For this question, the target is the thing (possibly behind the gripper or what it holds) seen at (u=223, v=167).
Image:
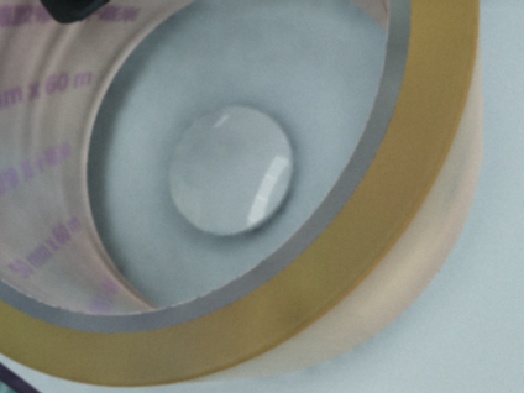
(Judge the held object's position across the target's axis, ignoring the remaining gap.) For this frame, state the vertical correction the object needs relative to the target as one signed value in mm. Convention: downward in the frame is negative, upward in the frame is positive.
-1.8 mm

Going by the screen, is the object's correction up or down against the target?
The correction is down on the screen.

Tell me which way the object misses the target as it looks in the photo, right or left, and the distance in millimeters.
Right, 4.5 millimeters

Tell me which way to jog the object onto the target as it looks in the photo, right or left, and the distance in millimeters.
Left, 4.5 millimeters
